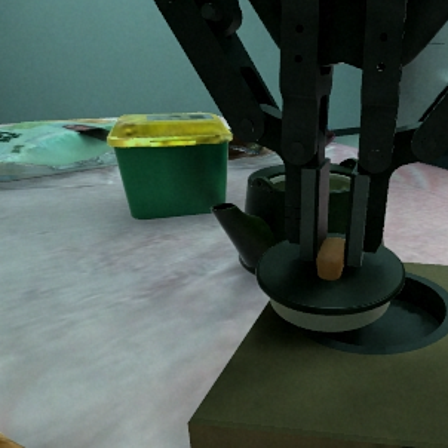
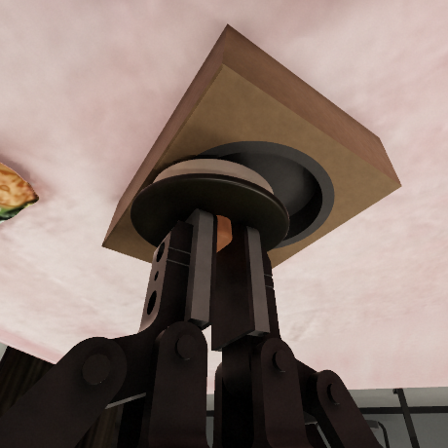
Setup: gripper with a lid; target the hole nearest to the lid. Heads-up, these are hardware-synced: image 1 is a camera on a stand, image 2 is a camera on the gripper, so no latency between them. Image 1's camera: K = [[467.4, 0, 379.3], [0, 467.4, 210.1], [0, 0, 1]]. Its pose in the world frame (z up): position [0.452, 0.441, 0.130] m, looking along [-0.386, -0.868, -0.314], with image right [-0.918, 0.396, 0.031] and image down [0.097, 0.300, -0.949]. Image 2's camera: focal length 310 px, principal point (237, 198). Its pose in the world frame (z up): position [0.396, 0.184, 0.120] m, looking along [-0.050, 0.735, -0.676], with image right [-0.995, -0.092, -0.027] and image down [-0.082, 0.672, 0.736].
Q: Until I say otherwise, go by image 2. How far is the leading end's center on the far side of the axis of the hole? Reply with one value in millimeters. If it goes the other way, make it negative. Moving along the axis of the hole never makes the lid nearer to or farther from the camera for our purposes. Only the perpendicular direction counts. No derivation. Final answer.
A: -7.4

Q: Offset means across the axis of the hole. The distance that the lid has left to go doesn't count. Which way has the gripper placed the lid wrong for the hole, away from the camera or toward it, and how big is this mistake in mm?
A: Toward the camera, 7.4 mm.

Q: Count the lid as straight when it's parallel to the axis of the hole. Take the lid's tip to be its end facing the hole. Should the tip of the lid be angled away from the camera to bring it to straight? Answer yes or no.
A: yes

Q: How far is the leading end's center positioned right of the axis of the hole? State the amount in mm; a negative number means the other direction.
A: -16.0

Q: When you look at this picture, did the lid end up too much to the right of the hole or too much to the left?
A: left
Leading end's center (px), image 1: (330, 294)
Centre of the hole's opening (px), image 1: (373, 303)
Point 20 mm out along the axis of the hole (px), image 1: (374, 259)
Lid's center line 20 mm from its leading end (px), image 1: (332, 251)
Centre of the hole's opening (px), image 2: (251, 206)
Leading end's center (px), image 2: (213, 199)
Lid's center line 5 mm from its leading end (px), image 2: (212, 210)
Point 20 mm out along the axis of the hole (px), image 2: (251, 245)
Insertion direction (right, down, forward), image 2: [0.03, -0.74, 0.68]
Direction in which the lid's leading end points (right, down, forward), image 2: [0.03, -0.80, 0.59]
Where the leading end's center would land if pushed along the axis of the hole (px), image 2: (214, 192)
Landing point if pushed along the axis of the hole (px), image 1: (330, 303)

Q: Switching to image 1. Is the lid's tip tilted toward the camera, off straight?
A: No.

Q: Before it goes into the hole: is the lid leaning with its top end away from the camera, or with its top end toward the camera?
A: toward
